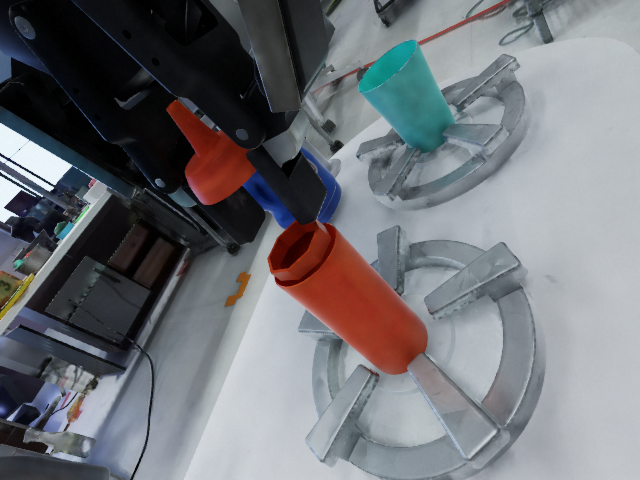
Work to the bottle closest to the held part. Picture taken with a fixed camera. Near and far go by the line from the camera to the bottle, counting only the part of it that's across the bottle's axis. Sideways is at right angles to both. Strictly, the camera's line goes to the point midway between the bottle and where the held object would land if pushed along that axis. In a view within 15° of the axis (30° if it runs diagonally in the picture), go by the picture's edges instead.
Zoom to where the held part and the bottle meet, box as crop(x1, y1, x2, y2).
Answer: crop(70, 100, 330, 360)
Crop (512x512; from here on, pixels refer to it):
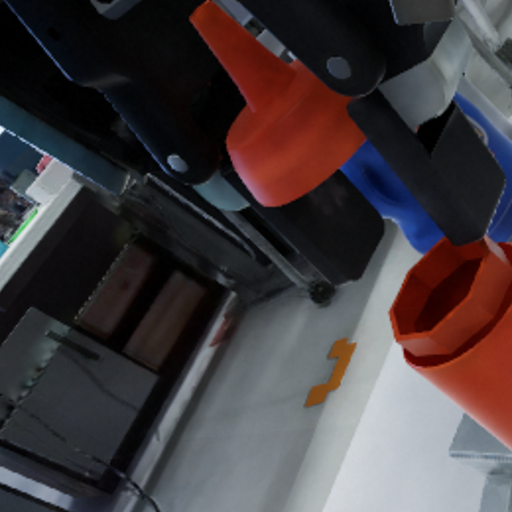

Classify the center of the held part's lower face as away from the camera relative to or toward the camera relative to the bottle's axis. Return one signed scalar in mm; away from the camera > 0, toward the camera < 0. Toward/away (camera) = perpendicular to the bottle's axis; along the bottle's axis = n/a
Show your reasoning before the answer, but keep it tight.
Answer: Leading end at (324, 141), bottle at (437, 283)
Gap along the axis ≈ 33.3 mm
Pushed straight on, it lands at (437, 238)
Its miss has a component of 27.9 px away from the camera
Scale that way ≈ 2.05 px/mm
Offset = 27.9 / 2.05 = 13.6 mm
So: 13.6

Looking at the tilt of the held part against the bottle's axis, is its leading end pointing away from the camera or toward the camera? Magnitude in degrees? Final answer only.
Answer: Away, 4 degrees

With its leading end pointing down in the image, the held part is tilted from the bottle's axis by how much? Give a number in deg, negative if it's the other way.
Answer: 4

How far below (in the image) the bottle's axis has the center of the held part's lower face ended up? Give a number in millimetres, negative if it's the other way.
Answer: -7.5

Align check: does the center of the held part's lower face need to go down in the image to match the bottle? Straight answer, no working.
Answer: Yes

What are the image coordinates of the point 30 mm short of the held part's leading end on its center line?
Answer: (203, 24)

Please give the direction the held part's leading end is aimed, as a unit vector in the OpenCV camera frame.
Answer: [0.58, 0.58, 0.57]

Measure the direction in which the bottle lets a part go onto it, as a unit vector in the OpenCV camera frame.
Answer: [0.65, 0.56, 0.51]

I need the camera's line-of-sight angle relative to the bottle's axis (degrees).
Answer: 62 degrees

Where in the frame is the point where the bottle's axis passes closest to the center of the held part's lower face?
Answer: (313, 183)
